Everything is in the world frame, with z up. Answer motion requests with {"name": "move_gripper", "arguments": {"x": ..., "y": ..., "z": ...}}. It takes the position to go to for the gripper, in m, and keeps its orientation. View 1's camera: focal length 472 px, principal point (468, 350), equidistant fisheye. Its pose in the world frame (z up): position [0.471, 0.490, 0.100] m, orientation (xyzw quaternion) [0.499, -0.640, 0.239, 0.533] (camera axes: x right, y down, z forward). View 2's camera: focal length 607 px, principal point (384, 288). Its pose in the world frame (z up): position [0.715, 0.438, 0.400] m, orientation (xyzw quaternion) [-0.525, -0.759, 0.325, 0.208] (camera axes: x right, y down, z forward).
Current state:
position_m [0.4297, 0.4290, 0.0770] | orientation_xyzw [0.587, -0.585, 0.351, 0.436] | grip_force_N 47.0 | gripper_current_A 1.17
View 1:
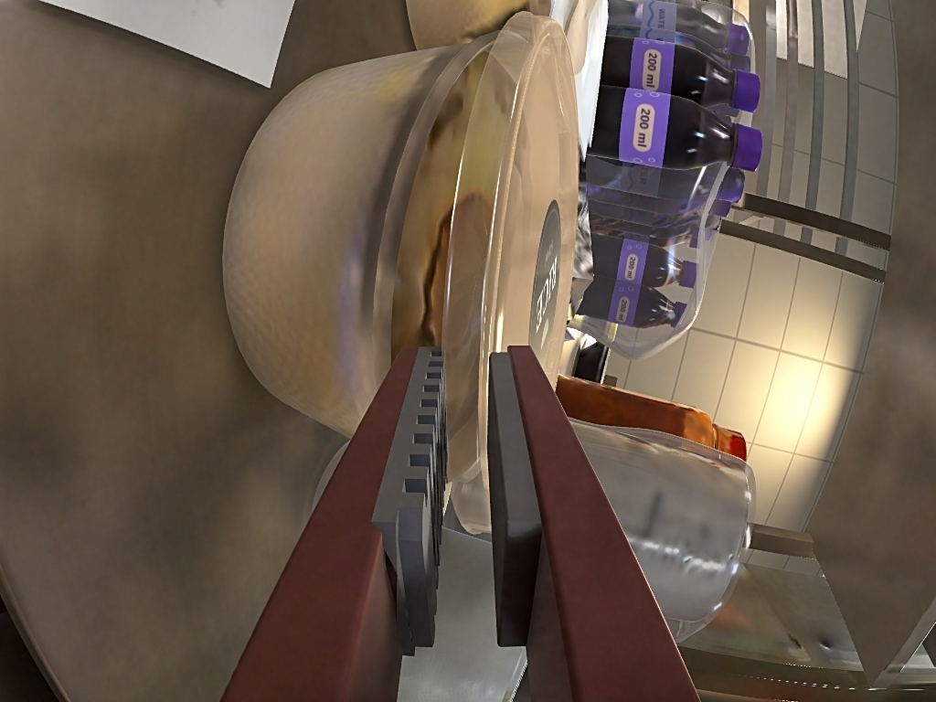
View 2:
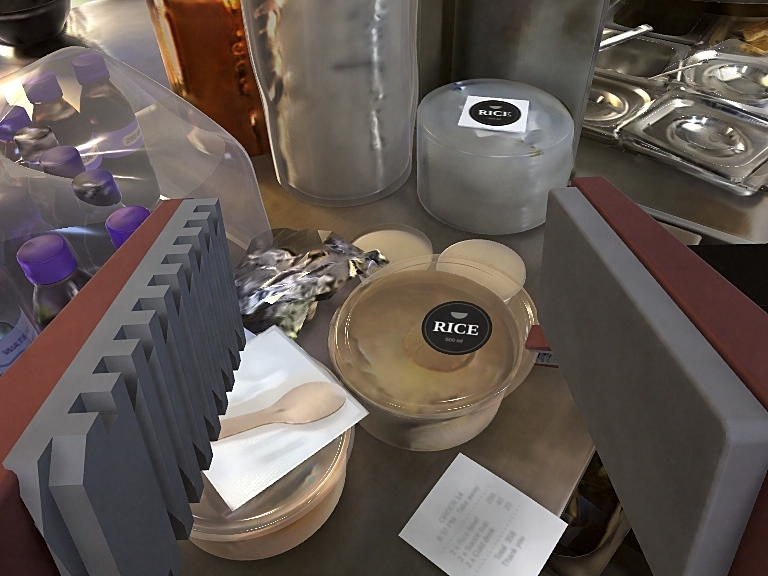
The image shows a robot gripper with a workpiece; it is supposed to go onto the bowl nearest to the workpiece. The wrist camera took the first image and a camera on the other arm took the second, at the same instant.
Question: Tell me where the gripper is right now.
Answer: [0.4297, 0.4290, 0.0770]
